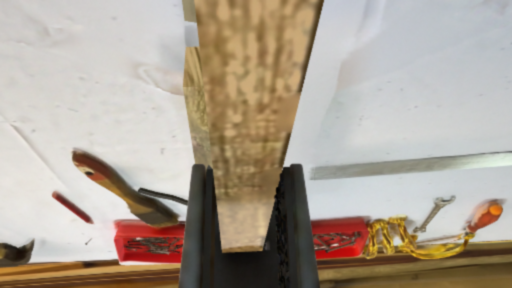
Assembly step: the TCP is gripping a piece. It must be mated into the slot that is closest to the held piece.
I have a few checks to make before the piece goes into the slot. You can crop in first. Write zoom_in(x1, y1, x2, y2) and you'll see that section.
zoom_in(190, 170, 300, 280)
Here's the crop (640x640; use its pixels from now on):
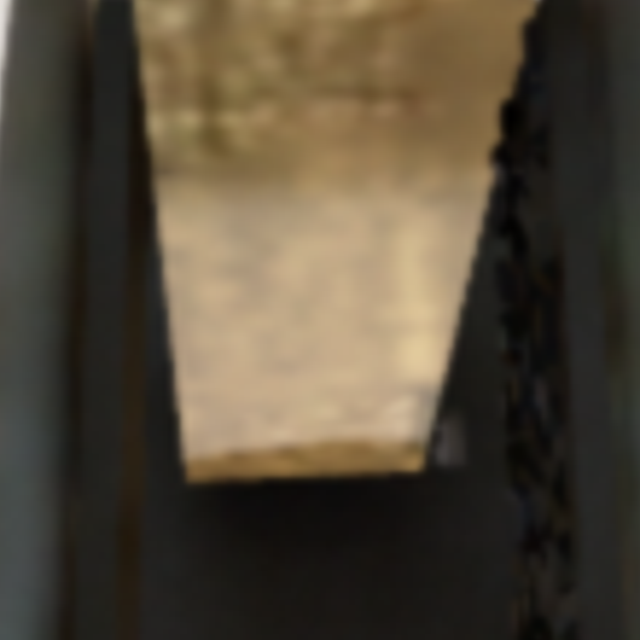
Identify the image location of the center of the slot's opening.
(322, 441)
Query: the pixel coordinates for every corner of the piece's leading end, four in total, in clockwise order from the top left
(186, 449), (418, 438), (420, 470), (186, 481)
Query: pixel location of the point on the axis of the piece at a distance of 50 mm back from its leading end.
(315, 289)
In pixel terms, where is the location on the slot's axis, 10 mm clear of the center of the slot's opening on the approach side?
(325, 406)
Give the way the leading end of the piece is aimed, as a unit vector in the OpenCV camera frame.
[-0.05, 0.49, 0.87]
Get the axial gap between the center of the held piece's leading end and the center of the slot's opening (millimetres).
2 mm
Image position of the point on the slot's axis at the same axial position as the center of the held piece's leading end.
(323, 434)
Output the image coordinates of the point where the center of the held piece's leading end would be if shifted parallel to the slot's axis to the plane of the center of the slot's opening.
(303, 467)
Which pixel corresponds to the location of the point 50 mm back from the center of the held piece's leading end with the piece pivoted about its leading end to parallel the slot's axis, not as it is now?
(312, 251)
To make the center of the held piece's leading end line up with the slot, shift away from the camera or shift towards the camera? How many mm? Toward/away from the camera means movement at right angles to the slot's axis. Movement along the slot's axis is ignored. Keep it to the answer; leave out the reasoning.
away, 3 mm
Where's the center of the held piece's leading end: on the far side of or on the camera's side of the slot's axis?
camera's side
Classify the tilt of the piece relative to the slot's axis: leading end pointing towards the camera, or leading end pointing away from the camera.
away
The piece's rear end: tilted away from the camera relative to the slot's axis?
no
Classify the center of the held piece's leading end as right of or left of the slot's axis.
left
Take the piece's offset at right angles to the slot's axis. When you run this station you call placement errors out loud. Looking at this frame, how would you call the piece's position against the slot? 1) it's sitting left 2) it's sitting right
1
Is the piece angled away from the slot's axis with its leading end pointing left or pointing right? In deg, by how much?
0°
